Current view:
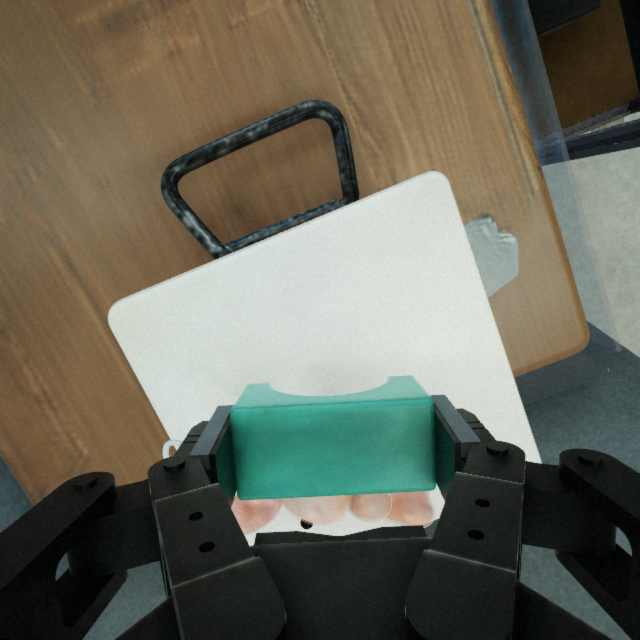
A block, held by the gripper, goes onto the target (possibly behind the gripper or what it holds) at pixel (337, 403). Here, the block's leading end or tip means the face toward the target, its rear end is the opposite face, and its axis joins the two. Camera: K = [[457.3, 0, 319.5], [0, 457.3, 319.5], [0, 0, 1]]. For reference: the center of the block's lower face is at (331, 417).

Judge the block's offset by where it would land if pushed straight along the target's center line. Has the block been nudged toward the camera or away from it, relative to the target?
Toward it
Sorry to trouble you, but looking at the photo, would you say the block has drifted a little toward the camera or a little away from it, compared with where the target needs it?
toward
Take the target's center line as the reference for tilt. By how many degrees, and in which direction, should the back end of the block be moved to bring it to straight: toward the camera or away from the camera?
7°, away from the camera
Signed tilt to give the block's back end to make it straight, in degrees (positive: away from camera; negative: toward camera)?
+7°
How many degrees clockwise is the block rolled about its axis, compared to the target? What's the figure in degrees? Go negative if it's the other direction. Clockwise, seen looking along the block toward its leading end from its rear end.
19
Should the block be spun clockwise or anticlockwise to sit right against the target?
anticlockwise
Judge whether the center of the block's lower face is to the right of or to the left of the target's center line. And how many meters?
0.0027 m left
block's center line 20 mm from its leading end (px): (333, 439)
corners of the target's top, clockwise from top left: (98, 310), (443, 163), (550, 486), (252, 593)
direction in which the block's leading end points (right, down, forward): [0.00, -0.12, 0.99]
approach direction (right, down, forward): [-0.01, -0.23, 0.97]
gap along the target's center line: 0.0320 m
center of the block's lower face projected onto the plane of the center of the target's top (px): (328, 384)
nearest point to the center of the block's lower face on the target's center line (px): (341, 439)
